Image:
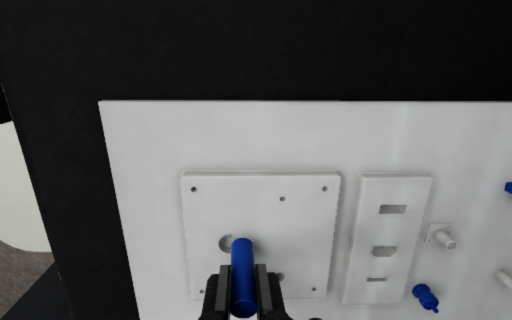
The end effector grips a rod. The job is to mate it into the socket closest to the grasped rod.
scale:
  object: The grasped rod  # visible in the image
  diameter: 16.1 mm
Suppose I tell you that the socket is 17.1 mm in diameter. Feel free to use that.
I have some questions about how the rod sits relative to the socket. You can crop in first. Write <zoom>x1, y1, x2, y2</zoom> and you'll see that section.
<zoom>170, 190, 300, 320</zoom>
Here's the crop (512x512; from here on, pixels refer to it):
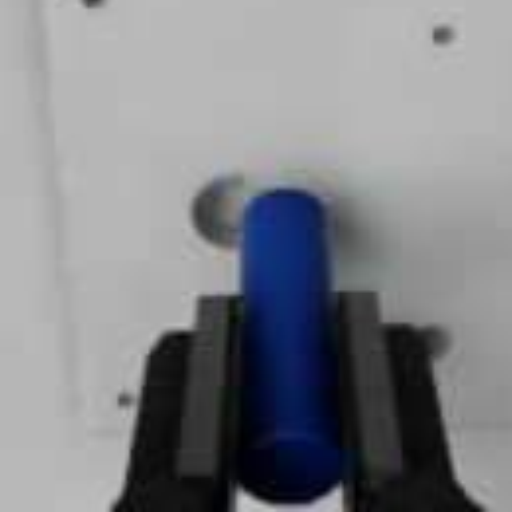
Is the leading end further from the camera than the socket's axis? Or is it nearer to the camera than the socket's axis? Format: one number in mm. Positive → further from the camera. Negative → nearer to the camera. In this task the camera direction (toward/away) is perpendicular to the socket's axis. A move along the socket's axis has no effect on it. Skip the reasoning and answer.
-3.4
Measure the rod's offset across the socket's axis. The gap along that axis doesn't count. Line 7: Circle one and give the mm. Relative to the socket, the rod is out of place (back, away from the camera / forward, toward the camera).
Forward, toward the camera, 3.4 mm
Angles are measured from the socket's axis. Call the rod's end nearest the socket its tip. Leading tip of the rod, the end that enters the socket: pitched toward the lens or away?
Toward the lens
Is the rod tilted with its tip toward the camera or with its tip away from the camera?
It's tilted 6° with its tip toward the camera.
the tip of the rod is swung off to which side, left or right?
left
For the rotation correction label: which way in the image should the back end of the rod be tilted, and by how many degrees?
Left, 2°
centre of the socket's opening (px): (237, 213)
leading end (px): (284, 219)
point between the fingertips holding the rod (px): (288, 370)
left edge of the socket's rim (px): (191, 212)
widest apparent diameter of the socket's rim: 92 px
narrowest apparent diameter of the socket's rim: 75 px
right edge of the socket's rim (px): (283, 215)
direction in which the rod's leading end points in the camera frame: [-0.06, -0.45, 0.89]
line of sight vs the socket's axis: 38 degrees
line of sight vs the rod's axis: 44 degrees
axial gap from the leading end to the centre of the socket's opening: 5.6 mm
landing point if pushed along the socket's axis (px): (285, 200)
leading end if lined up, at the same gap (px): (236, 233)
